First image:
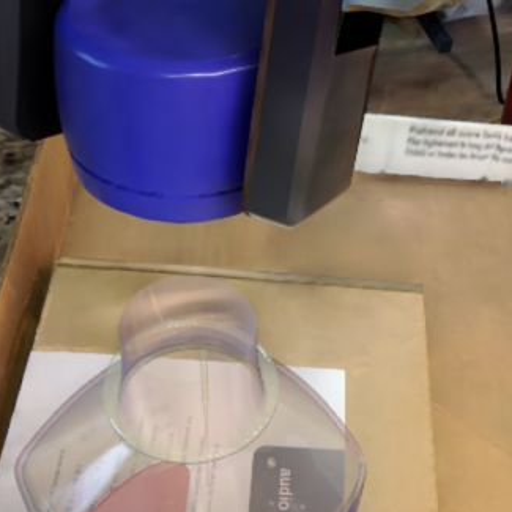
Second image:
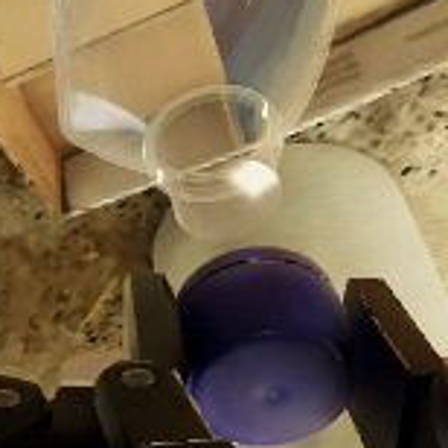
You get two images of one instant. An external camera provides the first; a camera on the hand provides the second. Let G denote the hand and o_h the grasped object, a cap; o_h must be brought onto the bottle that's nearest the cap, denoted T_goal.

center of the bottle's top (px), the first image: [188, 325]
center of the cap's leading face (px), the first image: [183, 161]
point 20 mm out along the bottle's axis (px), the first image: [184, 242]
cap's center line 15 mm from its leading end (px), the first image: [178, 62]
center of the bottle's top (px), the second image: [227, 202]
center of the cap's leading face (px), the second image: [253, 307]
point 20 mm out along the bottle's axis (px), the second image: [245, 270]
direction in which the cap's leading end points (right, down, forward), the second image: [0.01, -0.65, 0.76]
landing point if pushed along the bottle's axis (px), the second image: [222, 190]
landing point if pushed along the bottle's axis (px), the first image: [191, 309]

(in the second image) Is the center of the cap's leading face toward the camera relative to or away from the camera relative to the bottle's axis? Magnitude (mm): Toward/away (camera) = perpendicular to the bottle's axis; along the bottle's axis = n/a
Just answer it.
3.5 mm toward

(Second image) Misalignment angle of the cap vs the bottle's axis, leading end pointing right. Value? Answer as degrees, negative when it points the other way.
2.1

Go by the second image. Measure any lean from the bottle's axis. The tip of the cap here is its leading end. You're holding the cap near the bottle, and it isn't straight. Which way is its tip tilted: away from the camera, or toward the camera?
away

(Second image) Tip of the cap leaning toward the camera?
No
